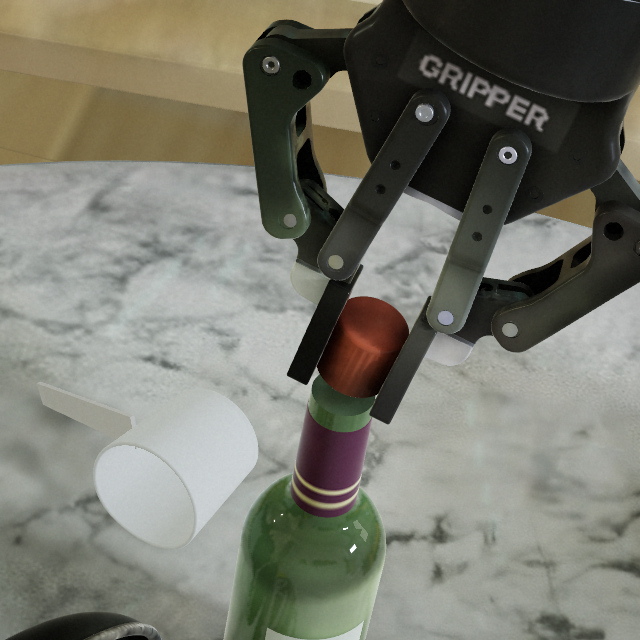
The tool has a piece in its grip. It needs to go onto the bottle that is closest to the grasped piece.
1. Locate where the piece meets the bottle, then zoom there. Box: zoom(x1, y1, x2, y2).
zoom(270, 300, 430, 460)
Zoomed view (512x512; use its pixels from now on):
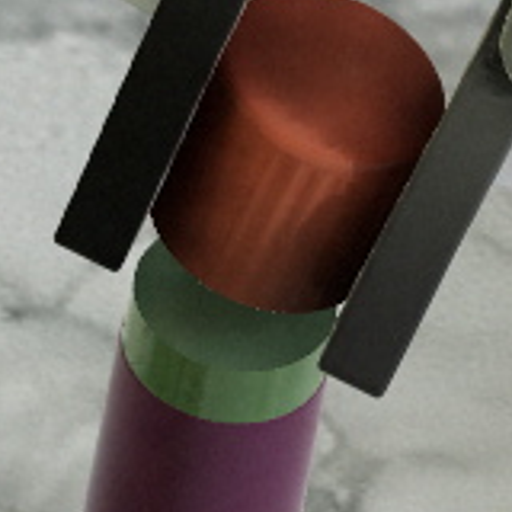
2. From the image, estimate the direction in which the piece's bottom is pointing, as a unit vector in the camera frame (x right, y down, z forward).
[-0.30, 0.66, 0.69]
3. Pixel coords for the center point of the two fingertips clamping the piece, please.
(235, 274)
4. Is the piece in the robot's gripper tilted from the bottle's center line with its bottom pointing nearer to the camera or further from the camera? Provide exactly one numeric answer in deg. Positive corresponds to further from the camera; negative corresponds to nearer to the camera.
0
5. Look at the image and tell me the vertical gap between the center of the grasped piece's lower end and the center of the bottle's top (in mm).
9 mm
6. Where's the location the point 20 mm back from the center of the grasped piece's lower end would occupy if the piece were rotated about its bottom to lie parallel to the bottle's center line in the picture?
(291, 77)
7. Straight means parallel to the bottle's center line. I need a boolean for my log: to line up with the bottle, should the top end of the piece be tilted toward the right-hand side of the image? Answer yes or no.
no
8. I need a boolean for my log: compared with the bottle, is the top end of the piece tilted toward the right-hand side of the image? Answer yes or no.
yes
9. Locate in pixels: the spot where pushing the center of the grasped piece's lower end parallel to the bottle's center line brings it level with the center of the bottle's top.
(249, 285)
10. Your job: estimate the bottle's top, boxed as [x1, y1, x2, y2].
[131, 218, 338, 371]
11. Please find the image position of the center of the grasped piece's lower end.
(262, 221)
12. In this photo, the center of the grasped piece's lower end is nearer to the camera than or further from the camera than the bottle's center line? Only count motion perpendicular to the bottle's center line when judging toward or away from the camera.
further
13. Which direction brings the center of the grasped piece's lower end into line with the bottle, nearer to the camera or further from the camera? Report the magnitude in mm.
nearer, 2 mm
